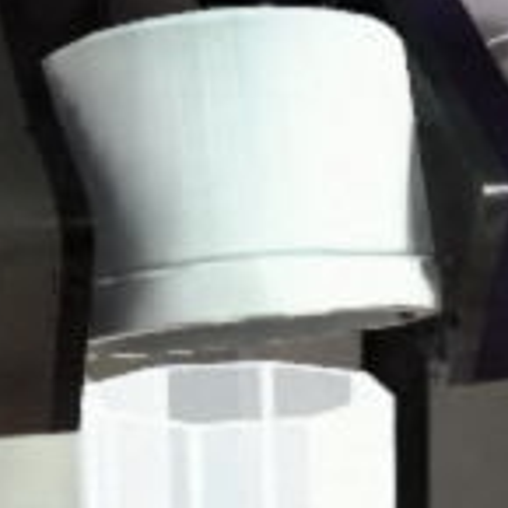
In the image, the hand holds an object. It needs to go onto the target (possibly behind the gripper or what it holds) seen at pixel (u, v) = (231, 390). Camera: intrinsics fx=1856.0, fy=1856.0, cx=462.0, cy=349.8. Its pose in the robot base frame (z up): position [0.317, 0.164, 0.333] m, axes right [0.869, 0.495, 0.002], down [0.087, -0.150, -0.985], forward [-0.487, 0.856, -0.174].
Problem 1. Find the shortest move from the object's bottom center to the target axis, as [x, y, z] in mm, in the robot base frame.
[-2.6, 1.0, 0.0]

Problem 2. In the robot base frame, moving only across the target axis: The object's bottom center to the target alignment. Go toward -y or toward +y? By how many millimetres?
+y, 1.0 mm

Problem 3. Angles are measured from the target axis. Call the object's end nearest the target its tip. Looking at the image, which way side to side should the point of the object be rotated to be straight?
Left

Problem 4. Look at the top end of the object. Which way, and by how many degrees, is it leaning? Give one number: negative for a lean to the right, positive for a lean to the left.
+5°

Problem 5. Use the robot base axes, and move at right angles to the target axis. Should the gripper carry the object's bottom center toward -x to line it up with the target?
Yes

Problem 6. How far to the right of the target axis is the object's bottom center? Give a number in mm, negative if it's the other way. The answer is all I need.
1.5

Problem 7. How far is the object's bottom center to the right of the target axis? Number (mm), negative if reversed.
1.5

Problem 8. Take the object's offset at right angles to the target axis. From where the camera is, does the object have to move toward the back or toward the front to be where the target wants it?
back

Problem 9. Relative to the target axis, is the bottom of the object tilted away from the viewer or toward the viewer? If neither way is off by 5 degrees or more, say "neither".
Toward

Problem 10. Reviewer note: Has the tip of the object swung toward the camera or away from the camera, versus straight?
The tip has swung 15° toward the camera.

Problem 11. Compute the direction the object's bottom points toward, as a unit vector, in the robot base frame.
[0.23, -0.15, -0.96]

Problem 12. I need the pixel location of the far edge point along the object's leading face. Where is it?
(253, 352)

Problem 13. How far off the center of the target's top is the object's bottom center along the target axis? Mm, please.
4.8 mm

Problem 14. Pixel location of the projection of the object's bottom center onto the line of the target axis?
(230, 332)

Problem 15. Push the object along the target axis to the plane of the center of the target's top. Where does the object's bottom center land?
(250, 396)

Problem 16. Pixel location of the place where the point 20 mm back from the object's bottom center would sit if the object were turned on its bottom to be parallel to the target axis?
(244, 86)
